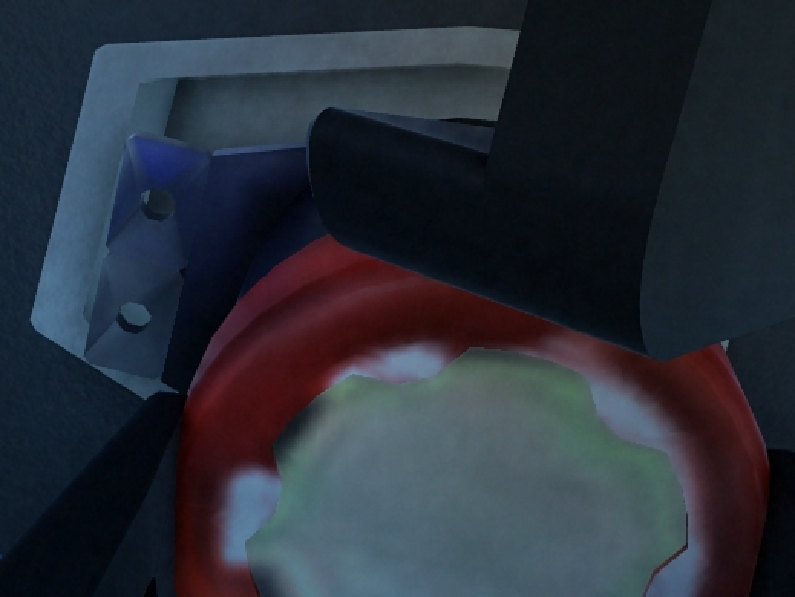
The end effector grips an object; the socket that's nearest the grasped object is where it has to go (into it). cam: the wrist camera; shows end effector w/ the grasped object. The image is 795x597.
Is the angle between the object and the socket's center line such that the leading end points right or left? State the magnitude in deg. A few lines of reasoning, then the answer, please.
Leading end at (396, 317)
30 mm back along its center line: (384, 465)
If it were straight, that would be at (389, 393)
The difference has a component of 5.4 px left
At about 11.24 px/mm, that's 5.4 / 11.24 = 0.5 mm
Its tail end leans asin(0.5 / 30) = 1° that way, so its leading end points right
Answer: right, 1 degree
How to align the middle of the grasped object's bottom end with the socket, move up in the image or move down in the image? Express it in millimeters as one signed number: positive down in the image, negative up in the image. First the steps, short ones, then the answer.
Leading end at (396, 317), socket at (395, 277)
Gap along the axis ≈ 9.2 mm
Pushed straight in, it lands at (398, 300)
Its miss has a component of 23.4 px down in the image
Scale that way ≈ 8.22 px/mm
Offset = 23.4 / 8.22 = 2.8 mm
Answer: -2.8
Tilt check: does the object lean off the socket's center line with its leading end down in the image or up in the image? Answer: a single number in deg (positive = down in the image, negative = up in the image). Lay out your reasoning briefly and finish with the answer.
Leading end at (396, 317)
30 mm back along its center line: (384, 465)
If it were straight, that would be at (389, 393)
The difference has a component of 74.5 px down in the image
At about 10.88 px/mm, that's 74.5 / 10.88 = 6.8 mm
Its tail end leans asin(6.8 / 30) = 13° that way, so its leading end points up in the image
Answer: -13
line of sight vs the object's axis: 26 degrees
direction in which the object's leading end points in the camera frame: [0.01, -0.35, 0.94]
